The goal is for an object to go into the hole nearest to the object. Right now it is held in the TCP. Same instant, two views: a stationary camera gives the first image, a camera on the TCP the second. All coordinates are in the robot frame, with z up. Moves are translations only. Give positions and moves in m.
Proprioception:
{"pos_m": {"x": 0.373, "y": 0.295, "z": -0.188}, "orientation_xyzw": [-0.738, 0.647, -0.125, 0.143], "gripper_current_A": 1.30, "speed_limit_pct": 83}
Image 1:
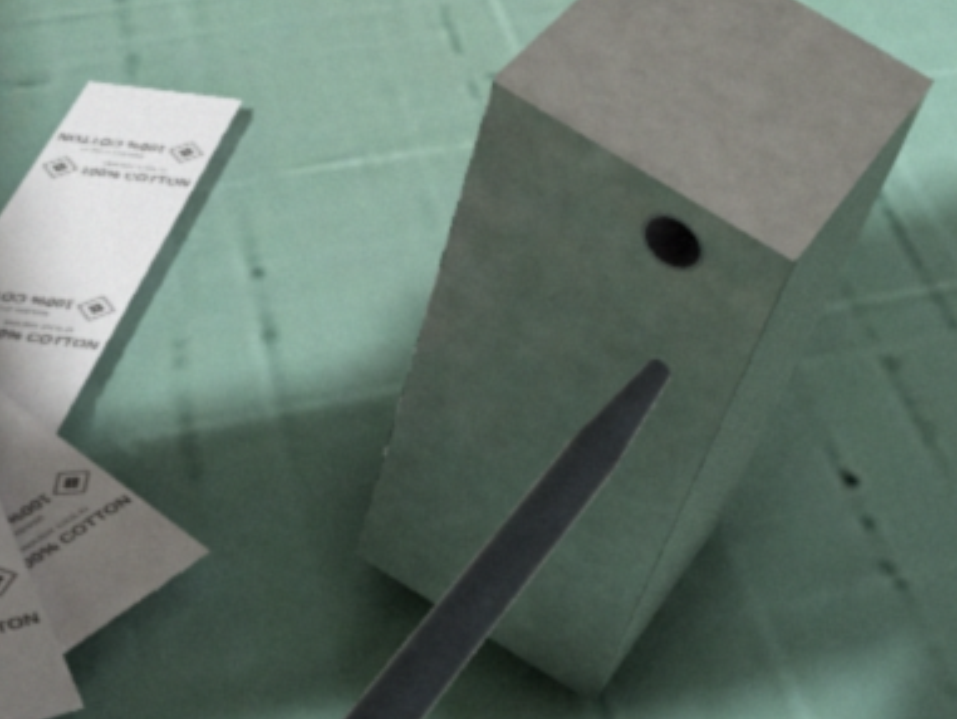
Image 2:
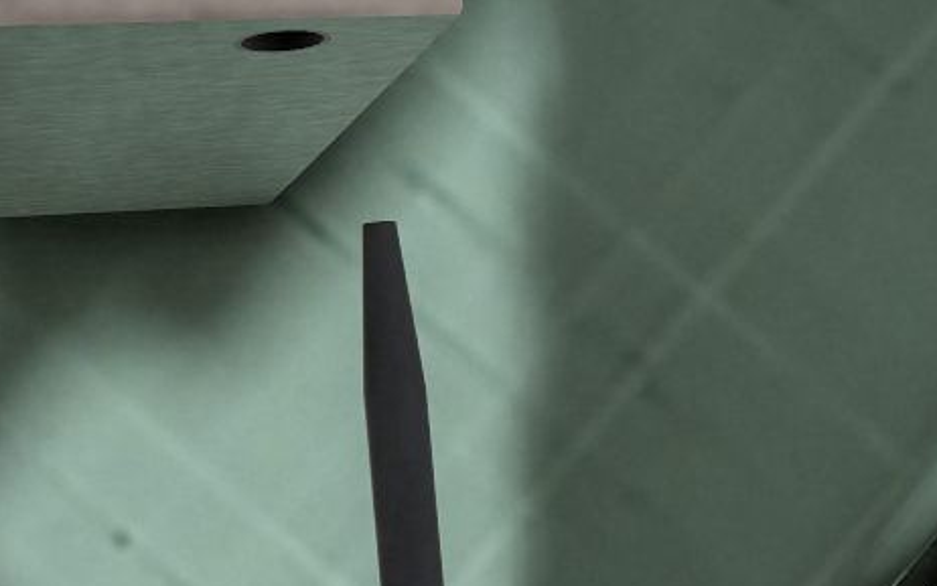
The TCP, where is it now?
{"x": 0.373, "y": 0.295, "z": -0.188}
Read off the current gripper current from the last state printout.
1.30 A
